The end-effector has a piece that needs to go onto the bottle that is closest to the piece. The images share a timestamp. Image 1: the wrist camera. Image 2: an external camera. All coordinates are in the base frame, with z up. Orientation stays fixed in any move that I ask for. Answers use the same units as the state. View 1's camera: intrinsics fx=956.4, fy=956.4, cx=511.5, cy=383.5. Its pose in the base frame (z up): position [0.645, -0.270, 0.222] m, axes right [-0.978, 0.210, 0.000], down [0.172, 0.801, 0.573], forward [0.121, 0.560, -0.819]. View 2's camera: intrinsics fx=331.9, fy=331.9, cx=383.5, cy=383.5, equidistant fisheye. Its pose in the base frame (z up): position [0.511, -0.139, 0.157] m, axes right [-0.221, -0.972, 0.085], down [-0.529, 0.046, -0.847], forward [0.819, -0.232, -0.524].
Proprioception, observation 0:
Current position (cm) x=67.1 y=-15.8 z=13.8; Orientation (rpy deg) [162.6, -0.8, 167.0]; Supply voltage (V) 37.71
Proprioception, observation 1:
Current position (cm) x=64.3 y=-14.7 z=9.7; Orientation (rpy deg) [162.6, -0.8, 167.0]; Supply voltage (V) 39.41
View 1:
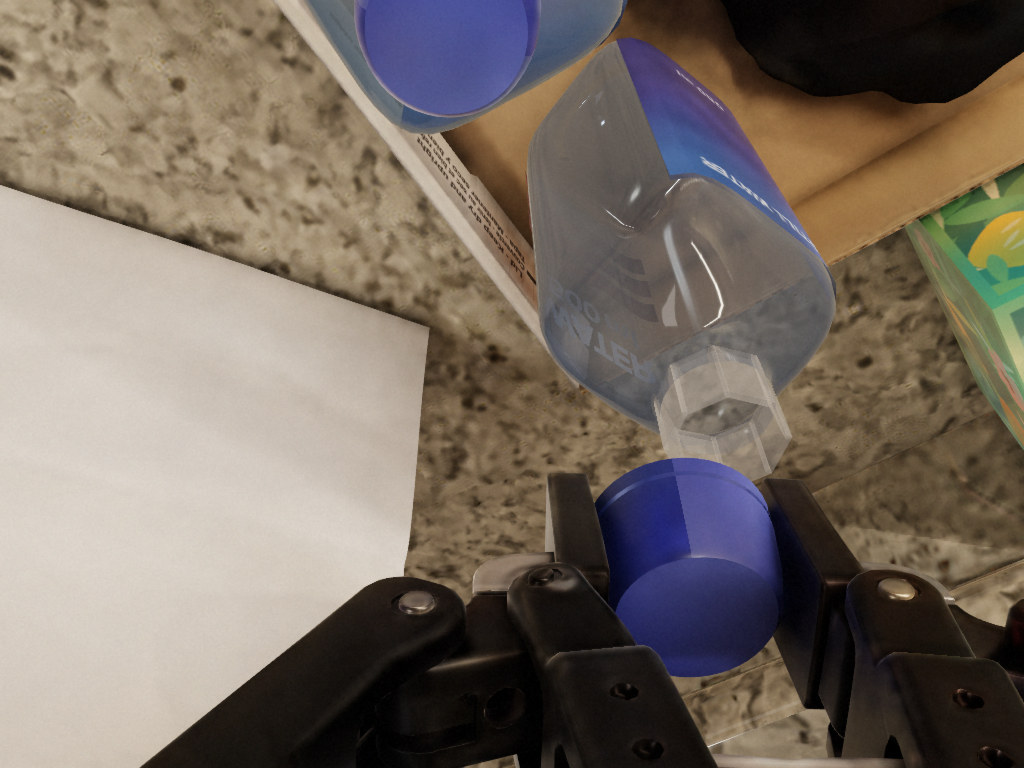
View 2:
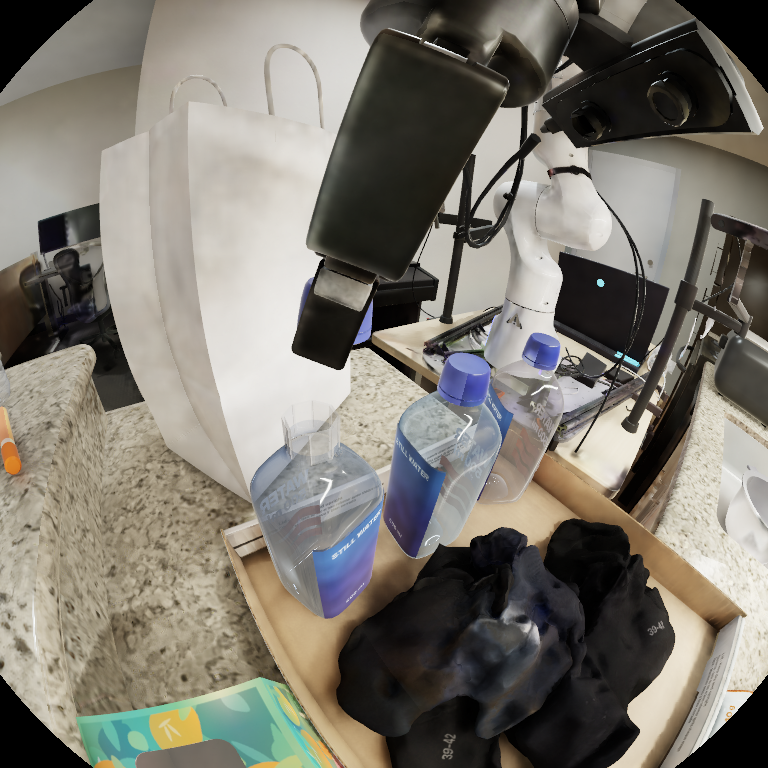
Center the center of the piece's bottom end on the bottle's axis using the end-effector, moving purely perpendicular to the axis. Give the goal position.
x=62.9 y=-13.6 z=9.7
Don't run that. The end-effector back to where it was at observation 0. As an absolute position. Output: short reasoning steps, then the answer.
Now at x=64.3 y=-14.7 z=9.7
Move by x=2.8 y=-1.1 z=4.1
x: 64.3 + 2.8 = 67.1
y: -14.7 - 1.1 = -15.8
z: 9.7 + 4.1 = 13.8
Answer: x=67.1 y=-15.8 z=13.8
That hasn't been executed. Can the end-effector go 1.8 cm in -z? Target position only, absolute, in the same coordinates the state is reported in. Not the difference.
x=64.3 y=-14.7 z=7.9
